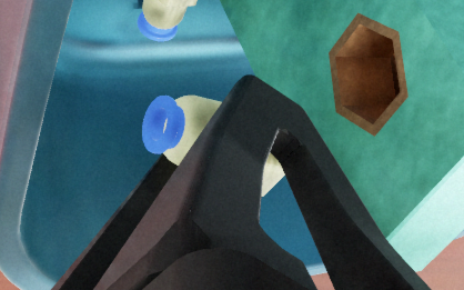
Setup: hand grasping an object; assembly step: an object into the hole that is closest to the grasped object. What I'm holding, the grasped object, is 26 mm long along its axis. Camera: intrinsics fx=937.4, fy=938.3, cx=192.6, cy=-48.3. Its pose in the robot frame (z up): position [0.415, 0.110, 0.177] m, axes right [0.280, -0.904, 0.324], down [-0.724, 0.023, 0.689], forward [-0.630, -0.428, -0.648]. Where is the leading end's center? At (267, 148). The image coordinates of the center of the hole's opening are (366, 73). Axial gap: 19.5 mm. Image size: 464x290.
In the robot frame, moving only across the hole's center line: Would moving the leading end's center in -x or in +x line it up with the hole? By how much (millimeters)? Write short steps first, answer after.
Move down in the image ≈ -14.5 mm, along [-0.61, 0.09, 0.79]
Move away from the camera ≈ -7.7 mm, along [-0.78, 0.11, -0.61]
x: -14.5 × -0.61 + -7.7 × -0.78 = 14.9 mm
So: +x, 14.9 mm

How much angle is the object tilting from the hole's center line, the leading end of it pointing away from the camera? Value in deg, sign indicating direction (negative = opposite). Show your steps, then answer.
If it were straight, the object would be seen about 54° from end-on
It's seen about 52° from end-on
Its rear end leans 54 - 52 = 2° toward the camera, so its leading end points away from the camera
So: 2

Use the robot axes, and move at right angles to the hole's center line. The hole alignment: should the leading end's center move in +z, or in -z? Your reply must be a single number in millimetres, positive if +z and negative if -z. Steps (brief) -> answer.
Move down in the image ≈ -14.5 mm, along [-0.61, 0.09, 0.79]
Move away from the camera ≈ -7.7 mm, along [-0.78, 0.11, -0.61]
z: -14.5 × 0.79 + -7.7 × -0.61 = -6.8 mm
So: -6.8

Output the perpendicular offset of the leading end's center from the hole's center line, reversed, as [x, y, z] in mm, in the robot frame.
[14.8, -2.1, -6.7]

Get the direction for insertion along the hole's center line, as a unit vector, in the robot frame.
[-0.14, -0.99, 0.00]

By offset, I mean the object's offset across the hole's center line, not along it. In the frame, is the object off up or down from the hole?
down

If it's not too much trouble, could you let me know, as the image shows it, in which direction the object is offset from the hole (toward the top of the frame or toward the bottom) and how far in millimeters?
Toward the bottom of the frame, 14.5 mm

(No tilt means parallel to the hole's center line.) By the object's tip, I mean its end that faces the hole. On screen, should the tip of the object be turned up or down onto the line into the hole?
up

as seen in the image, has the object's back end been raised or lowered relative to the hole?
it's been raised.

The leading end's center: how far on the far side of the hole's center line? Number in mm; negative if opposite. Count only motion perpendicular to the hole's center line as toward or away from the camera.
7.7

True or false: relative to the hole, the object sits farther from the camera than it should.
True

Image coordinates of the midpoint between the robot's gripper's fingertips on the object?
(234, 128)

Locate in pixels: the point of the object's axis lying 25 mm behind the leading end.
(160, 124)

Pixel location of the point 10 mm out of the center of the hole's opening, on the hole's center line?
(327, 72)

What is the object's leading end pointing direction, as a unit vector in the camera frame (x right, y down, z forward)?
[0.81, 0.28, 0.51]

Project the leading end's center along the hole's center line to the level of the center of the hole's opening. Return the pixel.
(343, 145)
